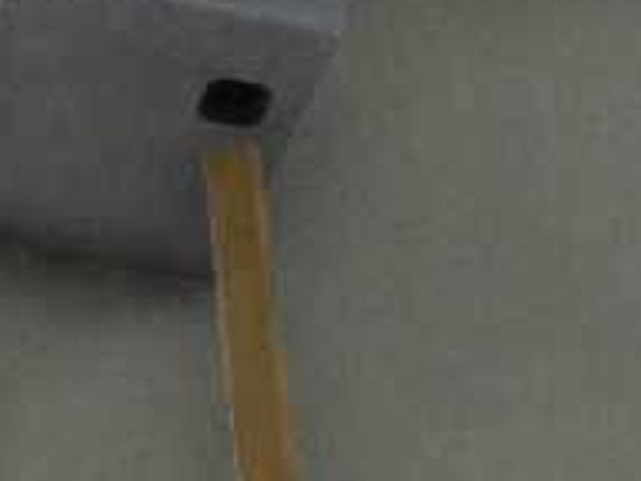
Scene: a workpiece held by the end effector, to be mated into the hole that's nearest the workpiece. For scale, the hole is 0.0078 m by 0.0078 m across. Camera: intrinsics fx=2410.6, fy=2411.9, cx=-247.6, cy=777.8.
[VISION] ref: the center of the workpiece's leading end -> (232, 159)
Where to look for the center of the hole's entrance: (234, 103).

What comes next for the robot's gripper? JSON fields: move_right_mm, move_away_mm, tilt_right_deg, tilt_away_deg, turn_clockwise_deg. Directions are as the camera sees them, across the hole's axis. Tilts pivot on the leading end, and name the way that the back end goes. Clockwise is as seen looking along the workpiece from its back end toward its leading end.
{"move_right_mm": -0.3, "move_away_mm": 0.5, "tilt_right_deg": -9, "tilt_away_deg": 4, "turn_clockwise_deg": 21}
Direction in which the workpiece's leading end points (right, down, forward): [0.01, -0.88, 0.48]
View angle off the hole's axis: 50°
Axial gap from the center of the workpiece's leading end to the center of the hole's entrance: 8.5 mm
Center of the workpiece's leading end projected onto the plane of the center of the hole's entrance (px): (237, 100)
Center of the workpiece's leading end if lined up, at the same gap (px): (229, 162)
